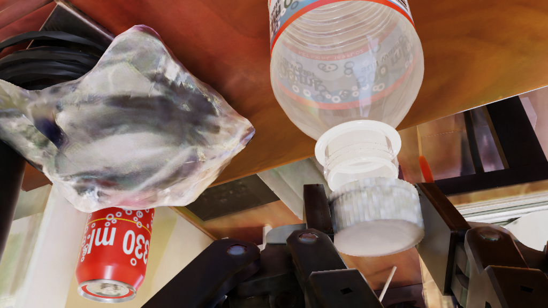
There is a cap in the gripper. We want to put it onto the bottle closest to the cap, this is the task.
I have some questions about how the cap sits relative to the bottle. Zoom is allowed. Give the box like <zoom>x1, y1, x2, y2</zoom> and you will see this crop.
<zoom>280, 120, 430, 270</zoom>
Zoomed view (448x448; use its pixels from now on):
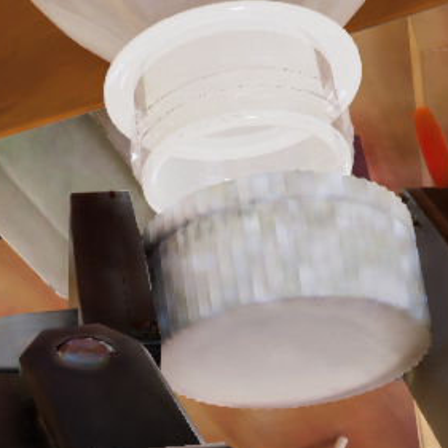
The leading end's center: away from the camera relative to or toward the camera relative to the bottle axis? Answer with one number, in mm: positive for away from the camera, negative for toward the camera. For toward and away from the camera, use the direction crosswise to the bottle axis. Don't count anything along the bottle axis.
-5.2
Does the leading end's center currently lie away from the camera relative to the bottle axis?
no
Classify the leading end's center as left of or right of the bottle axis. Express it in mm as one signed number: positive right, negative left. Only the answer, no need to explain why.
+1.8
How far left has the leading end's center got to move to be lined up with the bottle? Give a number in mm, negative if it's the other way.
+1.8
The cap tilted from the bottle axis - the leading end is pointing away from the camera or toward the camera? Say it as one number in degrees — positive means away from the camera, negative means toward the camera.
-2
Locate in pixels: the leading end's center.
(272, 238)
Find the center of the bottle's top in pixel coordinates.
(246, 179)
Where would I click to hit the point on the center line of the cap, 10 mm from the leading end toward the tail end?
(285, 318)
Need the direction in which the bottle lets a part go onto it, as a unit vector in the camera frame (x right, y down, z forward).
[-0.02, -0.80, 0.59]
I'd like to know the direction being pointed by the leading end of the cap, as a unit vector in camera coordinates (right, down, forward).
[-0.03, -0.82, 0.57]
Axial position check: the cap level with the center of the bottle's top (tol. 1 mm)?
no
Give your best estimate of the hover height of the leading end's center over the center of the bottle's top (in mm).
11.4 mm
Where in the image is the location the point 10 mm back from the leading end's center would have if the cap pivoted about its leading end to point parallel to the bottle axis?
(285, 317)
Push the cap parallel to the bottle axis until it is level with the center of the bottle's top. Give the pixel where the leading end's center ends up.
(258, 154)
